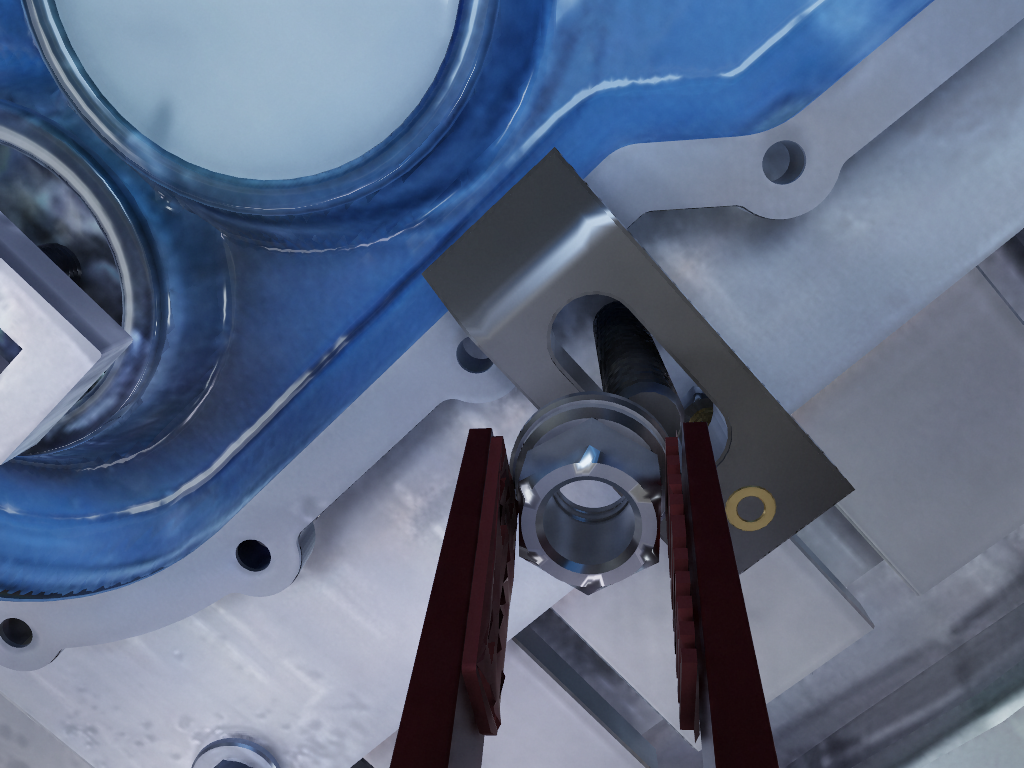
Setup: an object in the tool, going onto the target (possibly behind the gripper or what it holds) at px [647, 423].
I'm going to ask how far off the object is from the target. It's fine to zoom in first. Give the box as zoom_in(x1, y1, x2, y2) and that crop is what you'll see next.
zoom_in(420, 290, 720, 590)
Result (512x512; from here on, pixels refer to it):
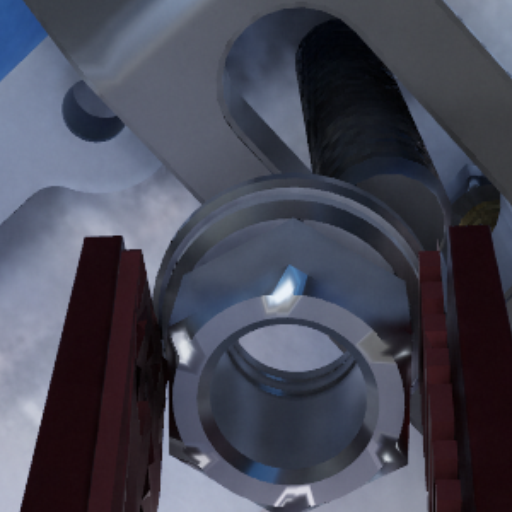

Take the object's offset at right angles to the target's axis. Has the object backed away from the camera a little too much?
Yes

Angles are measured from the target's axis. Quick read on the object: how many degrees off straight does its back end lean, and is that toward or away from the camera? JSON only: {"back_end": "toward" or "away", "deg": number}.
{"back_end": "toward", "deg": 2}

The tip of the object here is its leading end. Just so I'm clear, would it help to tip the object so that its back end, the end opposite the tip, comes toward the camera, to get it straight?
No

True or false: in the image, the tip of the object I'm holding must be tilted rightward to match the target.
False
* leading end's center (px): [294, 309]
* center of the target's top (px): [388, 227]
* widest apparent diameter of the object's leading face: 285 px
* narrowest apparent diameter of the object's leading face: 264 px
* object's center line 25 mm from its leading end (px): [287, 402]
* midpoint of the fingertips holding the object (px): [289, 309]
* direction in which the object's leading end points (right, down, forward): [0.12, -0.26, 0.96]
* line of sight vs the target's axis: 20°
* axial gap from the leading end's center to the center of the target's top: 2.8 mm
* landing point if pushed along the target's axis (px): [293, 300]
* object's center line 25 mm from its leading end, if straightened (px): [303, 409]
